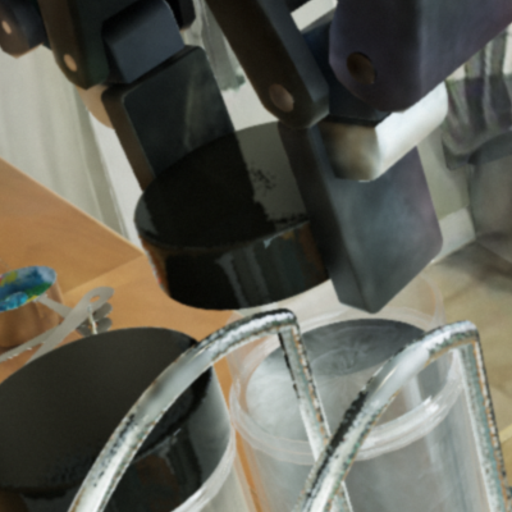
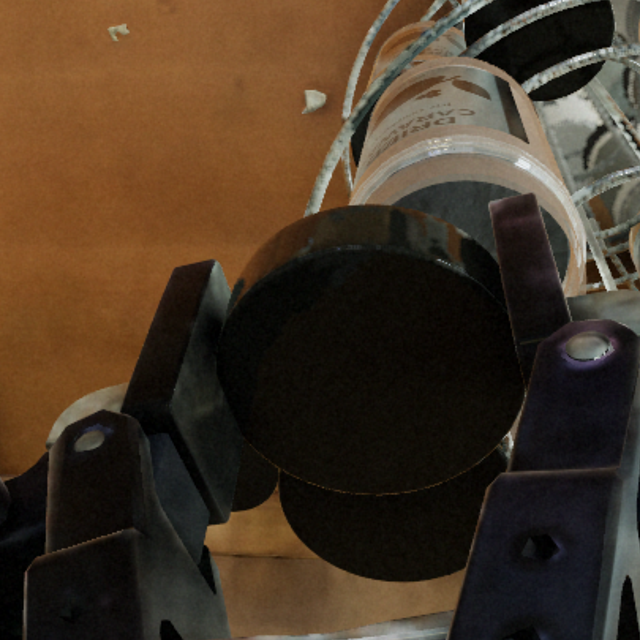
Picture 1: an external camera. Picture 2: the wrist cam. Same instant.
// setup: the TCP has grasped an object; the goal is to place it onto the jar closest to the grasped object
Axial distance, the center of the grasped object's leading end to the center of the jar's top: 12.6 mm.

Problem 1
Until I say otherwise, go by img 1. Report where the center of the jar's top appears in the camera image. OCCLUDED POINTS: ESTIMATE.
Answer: [330, 315]
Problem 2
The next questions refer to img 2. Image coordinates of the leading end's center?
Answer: [373, 334]
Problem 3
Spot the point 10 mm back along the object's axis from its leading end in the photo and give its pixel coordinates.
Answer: [371, 373]
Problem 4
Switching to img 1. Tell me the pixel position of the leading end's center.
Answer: [269, 235]
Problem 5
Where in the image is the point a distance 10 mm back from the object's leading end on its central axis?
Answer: [252, 189]
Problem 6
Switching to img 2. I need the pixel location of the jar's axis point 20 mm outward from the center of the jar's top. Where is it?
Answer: [467, 351]
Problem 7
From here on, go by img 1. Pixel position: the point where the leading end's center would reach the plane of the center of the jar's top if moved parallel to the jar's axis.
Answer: [284, 293]
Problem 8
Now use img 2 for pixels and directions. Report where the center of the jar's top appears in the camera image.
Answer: [464, 290]
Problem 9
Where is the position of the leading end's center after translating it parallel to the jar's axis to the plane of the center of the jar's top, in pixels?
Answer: [378, 297]
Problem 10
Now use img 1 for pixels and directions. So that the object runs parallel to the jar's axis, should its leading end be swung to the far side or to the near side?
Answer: Near side
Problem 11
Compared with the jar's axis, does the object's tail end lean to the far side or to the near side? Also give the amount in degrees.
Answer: Near side, 5°
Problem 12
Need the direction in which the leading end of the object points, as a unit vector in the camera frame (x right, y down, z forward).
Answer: [0.28, 0.85, 0.45]
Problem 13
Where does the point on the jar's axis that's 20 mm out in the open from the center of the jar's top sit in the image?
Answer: [306, 216]
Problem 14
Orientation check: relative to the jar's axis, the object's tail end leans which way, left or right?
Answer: Left
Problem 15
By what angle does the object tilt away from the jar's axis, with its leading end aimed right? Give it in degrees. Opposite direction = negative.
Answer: 4
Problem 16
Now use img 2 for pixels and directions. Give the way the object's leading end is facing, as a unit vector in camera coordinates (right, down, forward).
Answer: [-0.06, -0.36, 0.93]
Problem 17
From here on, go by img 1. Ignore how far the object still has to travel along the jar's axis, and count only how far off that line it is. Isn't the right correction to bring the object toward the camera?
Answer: Yes
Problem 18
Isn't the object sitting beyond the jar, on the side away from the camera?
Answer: Yes
